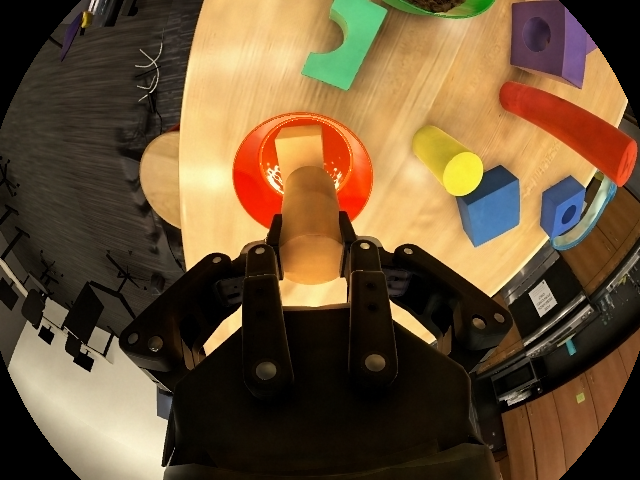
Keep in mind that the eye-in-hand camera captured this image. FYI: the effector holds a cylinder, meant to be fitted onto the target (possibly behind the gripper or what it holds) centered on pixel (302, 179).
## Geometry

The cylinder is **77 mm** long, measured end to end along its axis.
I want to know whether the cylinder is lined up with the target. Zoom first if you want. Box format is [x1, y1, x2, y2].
[190, 80, 430, 320]
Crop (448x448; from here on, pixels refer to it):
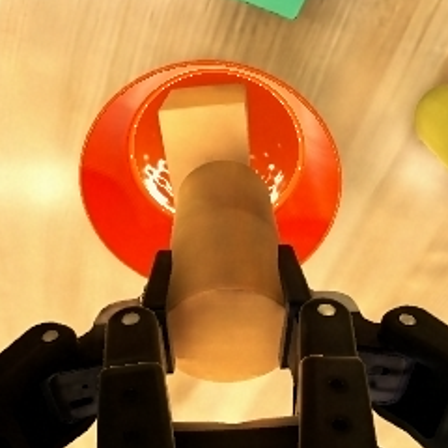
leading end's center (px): [223, 202]
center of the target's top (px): [210, 185]
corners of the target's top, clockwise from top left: [157, 111], [245, 103], [256, 250], [183, 254]
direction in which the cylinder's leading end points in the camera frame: [-0.06, -0.66, 0.75]
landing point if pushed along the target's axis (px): [226, 177]
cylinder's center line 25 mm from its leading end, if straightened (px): [220, 235]

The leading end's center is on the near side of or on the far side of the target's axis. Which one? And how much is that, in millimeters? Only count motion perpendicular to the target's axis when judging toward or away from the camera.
5.4 mm to the near side

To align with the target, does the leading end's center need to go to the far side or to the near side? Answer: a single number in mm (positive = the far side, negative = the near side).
+5.4

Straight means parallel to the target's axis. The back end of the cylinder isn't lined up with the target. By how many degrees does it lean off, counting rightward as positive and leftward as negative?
+4°

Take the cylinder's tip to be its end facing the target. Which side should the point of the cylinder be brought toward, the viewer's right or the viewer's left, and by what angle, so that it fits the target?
The viewer's right, 4°
